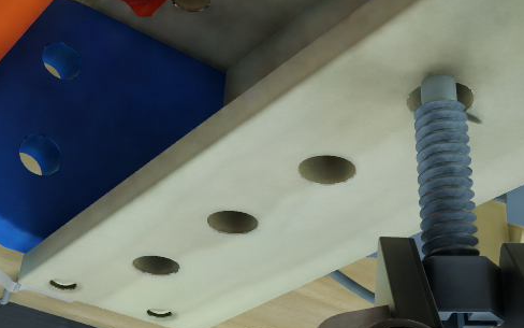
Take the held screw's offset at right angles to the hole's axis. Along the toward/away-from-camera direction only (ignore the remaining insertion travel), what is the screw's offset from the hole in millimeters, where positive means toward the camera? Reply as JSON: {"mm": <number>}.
{"mm": 9.2}

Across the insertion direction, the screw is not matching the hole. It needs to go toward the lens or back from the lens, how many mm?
Back from the lens, 9.2 mm.

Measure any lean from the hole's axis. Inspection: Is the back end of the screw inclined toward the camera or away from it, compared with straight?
The back end is inclined 7° away from the camera.

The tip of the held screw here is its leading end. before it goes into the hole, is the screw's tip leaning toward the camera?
yes
